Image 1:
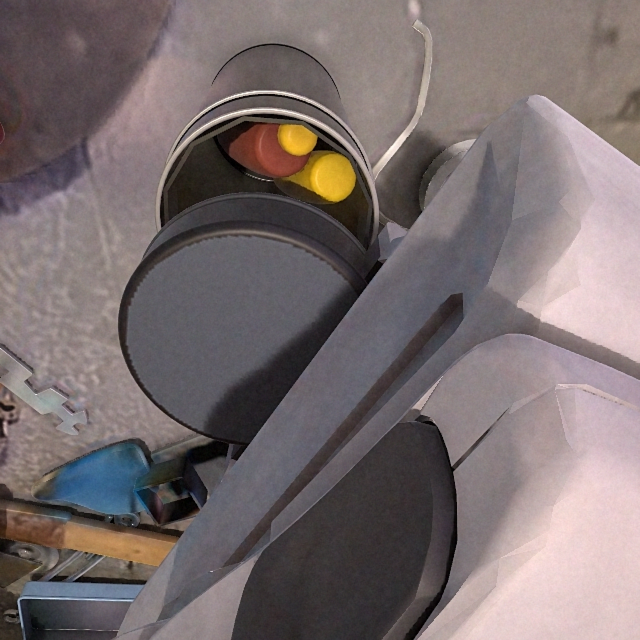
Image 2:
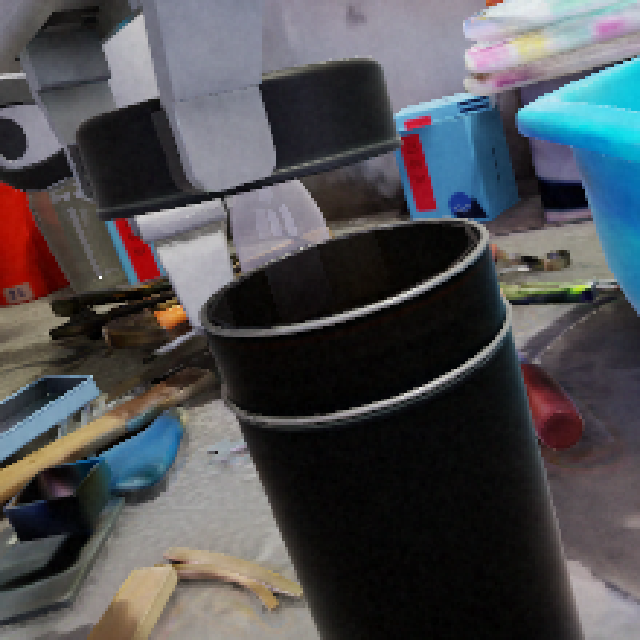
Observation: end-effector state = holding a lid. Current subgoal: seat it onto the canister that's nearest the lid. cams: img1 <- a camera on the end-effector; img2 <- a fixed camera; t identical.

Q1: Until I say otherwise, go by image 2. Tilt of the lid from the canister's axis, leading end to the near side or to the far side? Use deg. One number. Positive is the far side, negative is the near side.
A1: -5
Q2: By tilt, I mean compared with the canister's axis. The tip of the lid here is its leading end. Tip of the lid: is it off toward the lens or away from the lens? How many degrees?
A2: Toward the lens, 5°
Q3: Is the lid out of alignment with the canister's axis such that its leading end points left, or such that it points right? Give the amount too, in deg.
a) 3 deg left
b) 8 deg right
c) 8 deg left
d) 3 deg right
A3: a
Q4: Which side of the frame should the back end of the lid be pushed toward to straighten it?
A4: Left
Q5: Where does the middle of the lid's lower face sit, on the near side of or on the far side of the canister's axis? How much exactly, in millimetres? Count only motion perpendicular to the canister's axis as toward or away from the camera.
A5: Far side, 13.6 mm
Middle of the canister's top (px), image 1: (268, 224)
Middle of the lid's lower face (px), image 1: (260, 310)
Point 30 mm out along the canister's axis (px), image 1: (266, 260)
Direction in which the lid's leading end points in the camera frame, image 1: [0.04, -0.52, 0.85]
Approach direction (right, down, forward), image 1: [-0.06, -0.52, 0.85]
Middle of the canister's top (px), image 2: (342, 266)
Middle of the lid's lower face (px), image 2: (255, 181)
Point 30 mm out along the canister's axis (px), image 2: (309, 157)
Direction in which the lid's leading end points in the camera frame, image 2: [0.22, 0.95, 0.23]
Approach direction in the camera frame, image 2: [0.26, 0.91, 0.31]
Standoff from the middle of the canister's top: 26.6 mm
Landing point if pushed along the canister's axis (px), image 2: (285, 271)
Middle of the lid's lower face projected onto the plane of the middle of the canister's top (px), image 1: (262, 275)
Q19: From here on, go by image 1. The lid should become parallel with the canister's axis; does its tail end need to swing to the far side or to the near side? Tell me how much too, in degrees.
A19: Near side, 1 deg
